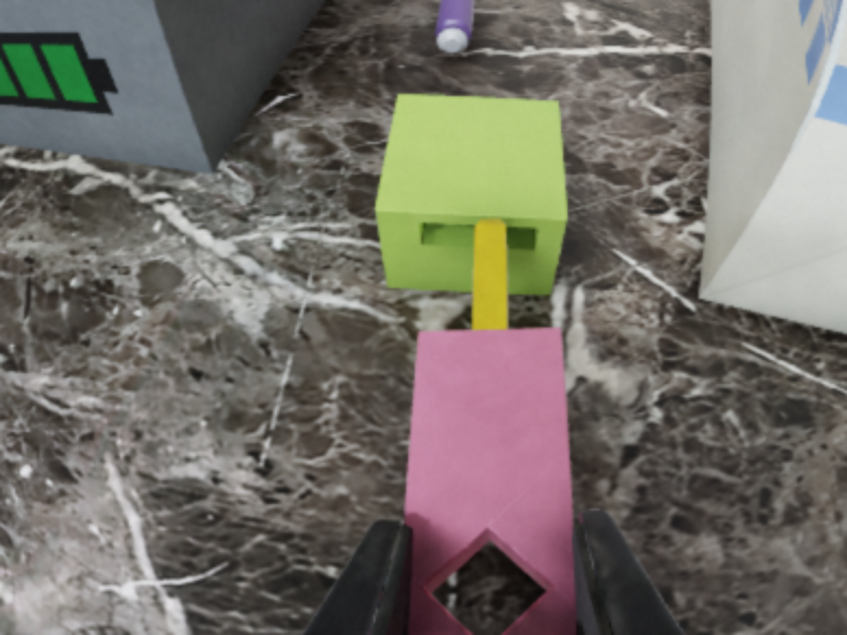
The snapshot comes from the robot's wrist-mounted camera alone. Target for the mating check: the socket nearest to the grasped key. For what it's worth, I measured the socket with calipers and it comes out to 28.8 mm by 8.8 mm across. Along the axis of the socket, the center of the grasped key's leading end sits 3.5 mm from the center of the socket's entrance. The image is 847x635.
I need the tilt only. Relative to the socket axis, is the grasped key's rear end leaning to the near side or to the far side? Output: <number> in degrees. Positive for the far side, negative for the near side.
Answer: -3

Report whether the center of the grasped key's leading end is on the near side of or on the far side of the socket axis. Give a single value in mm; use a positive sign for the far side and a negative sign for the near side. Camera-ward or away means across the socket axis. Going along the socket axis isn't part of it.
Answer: -8.8

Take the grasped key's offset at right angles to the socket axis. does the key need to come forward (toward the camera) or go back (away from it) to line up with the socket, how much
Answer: back, 8.8 mm

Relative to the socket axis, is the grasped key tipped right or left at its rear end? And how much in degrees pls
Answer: 1° right

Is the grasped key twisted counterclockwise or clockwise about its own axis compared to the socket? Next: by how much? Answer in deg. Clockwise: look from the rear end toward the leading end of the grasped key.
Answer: 5° counterclockwise

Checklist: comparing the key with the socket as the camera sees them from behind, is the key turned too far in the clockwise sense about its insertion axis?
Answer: No

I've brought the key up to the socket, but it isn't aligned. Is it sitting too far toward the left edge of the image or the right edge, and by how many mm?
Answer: The right edge, 2.8 mm

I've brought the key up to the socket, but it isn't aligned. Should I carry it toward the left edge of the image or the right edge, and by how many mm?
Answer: The left edge, 2.8 mm

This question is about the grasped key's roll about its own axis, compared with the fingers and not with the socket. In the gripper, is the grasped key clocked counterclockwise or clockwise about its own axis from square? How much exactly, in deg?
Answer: 2° counterclockwise
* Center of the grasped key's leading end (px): [490, 225]
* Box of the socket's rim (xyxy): [419, 222, 538, 250]
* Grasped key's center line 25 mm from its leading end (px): [490, 314]
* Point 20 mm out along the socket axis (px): [475, 305]
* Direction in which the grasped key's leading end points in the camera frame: [0.01, -0.73, 0.69]
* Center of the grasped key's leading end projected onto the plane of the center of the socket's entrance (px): [491, 214]
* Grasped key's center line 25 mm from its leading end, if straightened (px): [487, 318]
